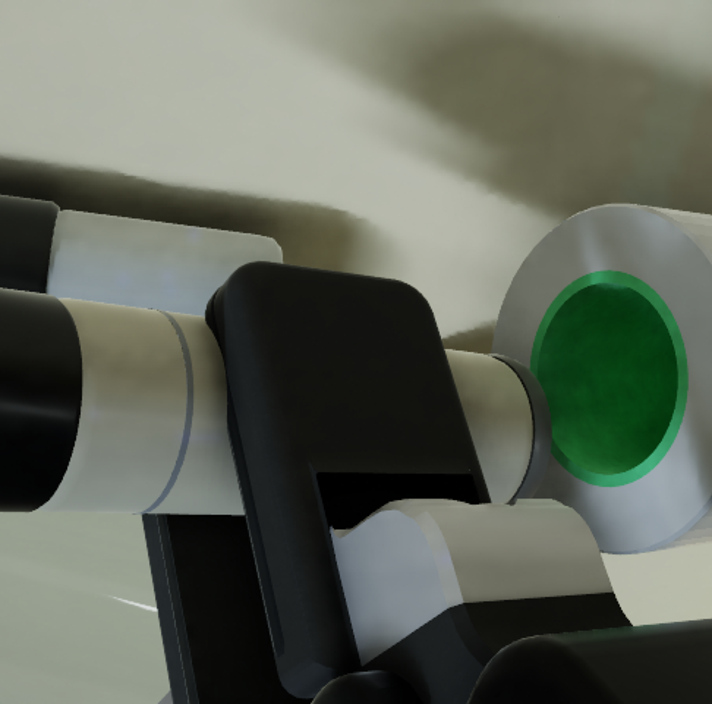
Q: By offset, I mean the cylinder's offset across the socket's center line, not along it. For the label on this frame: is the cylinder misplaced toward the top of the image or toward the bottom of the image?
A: Bottom
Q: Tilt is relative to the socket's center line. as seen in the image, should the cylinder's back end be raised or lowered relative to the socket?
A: it should be lowered.
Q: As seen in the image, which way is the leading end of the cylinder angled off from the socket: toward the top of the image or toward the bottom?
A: bottom
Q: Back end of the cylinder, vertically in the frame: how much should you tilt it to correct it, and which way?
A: 5.2°, down
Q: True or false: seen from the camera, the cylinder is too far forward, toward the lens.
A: False
